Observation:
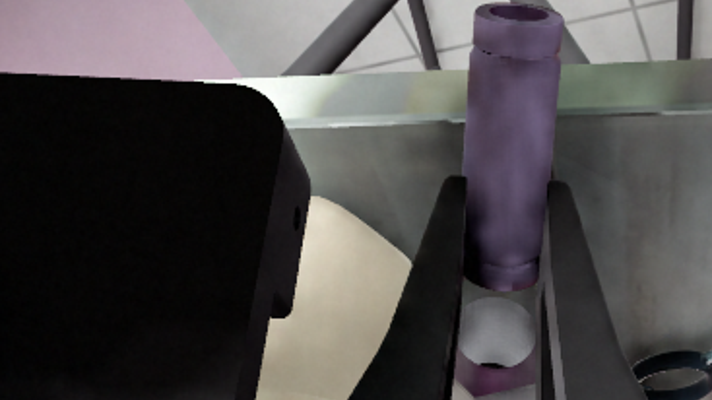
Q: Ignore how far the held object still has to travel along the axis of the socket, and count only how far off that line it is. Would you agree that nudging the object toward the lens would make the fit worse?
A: No
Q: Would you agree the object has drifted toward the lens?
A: No
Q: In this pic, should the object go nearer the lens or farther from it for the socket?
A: Nearer
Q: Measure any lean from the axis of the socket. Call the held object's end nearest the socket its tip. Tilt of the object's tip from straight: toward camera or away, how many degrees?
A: Toward, 25.0°
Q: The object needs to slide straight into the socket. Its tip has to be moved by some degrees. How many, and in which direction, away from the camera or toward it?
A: 25.0 degrees, away from the camera.
